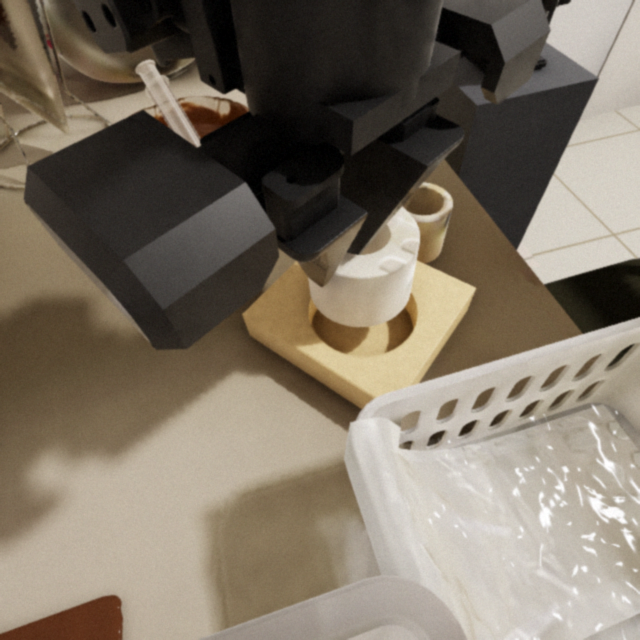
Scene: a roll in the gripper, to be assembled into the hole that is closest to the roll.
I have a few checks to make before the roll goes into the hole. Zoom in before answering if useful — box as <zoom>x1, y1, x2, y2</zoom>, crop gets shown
<zoom>250, 150, 460, 360</zoom>
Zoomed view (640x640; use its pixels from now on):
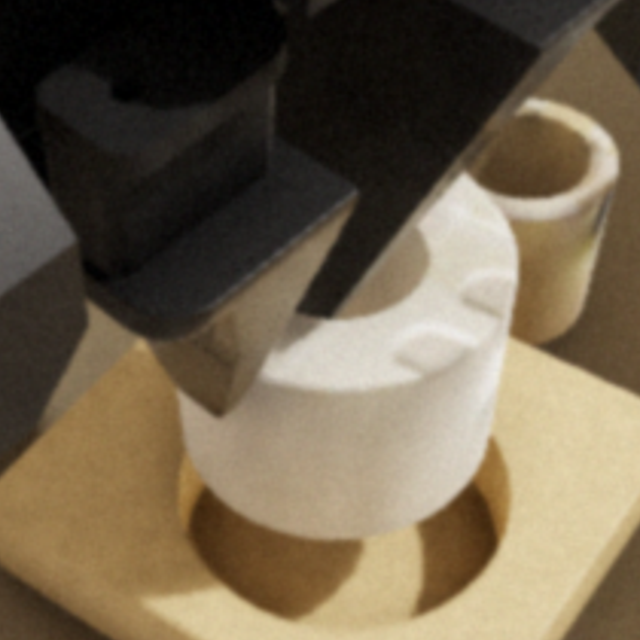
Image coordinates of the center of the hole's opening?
(343,485)
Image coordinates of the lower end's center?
(334,413)
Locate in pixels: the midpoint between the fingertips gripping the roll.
(248,370)
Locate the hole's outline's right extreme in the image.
(511,491)
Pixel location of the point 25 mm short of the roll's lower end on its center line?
(336,324)
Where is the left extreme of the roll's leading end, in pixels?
(183,409)
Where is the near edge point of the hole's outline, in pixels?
(337,629)
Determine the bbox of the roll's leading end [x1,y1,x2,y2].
[183, 304, 488, 539]
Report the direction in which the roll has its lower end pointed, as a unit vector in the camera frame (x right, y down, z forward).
[0.07, 0.57, 0.82]
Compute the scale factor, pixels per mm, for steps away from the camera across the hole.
4.1
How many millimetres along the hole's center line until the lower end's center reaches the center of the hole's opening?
7.1 mm
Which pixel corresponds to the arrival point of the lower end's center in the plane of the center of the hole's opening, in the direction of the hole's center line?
(333,436)
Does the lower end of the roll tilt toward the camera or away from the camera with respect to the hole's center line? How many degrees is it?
toward, 1°
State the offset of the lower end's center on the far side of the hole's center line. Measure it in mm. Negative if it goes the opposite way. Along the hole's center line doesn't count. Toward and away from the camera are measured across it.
12.1
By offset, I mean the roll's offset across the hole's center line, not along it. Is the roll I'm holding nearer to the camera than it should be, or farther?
It's farther than it should be.
